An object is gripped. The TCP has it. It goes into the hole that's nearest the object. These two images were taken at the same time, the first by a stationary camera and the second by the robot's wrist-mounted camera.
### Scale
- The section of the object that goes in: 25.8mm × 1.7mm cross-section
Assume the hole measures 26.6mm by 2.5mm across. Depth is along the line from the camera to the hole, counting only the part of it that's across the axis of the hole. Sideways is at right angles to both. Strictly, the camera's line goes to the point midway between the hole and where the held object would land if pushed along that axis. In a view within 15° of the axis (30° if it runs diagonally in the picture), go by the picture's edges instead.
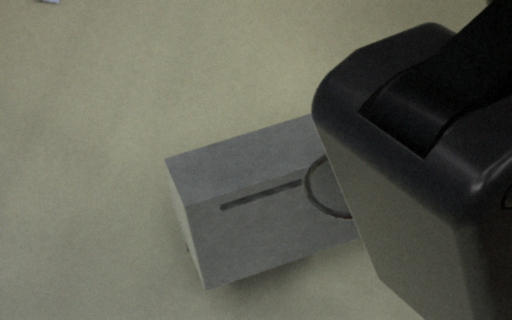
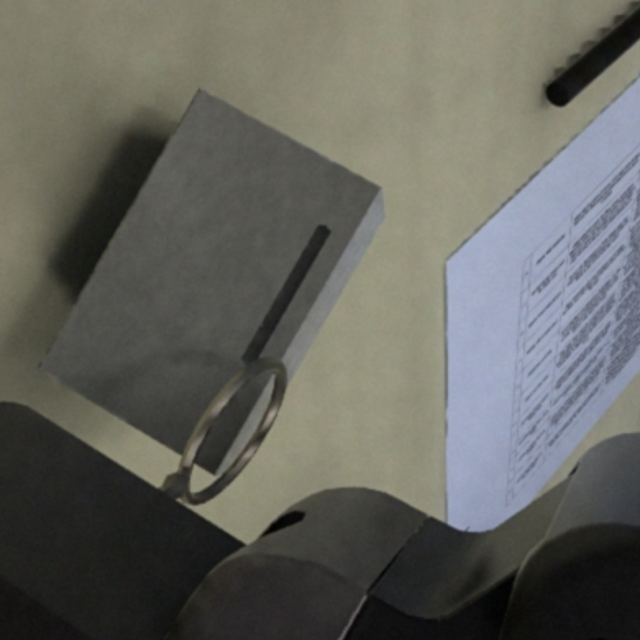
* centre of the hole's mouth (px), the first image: (262, 194)
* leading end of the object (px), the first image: (316, 160)
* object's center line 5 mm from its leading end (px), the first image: (328, 169)
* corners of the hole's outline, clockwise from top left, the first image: (219, 205), (303, 178), (303, 184), (220, 211)
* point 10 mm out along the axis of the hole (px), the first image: (273, 214)
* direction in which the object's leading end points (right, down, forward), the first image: [-0.67, -0.51, 0.54]
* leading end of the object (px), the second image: (274, 411)
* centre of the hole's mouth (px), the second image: (286, 295)
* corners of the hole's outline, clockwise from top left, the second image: (319, 221), (332, 229), (252, 368), (239, 361)
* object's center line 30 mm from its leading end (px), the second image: (170, 463)
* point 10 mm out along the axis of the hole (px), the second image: (278, 287)
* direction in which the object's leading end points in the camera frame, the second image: [0.45, -0.19, 0.87]
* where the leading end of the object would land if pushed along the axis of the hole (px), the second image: (276, 411)
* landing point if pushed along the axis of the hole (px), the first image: (313, 155)
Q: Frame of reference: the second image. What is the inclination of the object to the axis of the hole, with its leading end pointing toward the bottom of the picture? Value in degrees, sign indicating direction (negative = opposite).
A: -13.8
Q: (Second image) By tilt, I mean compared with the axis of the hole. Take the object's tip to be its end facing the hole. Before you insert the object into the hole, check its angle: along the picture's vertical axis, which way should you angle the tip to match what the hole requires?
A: Down
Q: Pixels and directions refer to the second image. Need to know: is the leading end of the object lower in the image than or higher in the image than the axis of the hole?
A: lower
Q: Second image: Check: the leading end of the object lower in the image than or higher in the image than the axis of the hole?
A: lower
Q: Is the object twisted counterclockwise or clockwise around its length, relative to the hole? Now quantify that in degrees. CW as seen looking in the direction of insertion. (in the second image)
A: counterclockwise, 0.8°
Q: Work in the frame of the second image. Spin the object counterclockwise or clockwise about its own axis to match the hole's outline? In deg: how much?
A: clockwise, 0.8°
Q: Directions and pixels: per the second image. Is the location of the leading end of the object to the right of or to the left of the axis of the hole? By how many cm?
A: left, 0.16 cm
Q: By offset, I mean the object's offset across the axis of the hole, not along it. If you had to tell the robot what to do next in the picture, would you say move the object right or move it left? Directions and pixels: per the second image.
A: I'd say move it right.
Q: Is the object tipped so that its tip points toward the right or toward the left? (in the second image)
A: Its tip points toward the right.
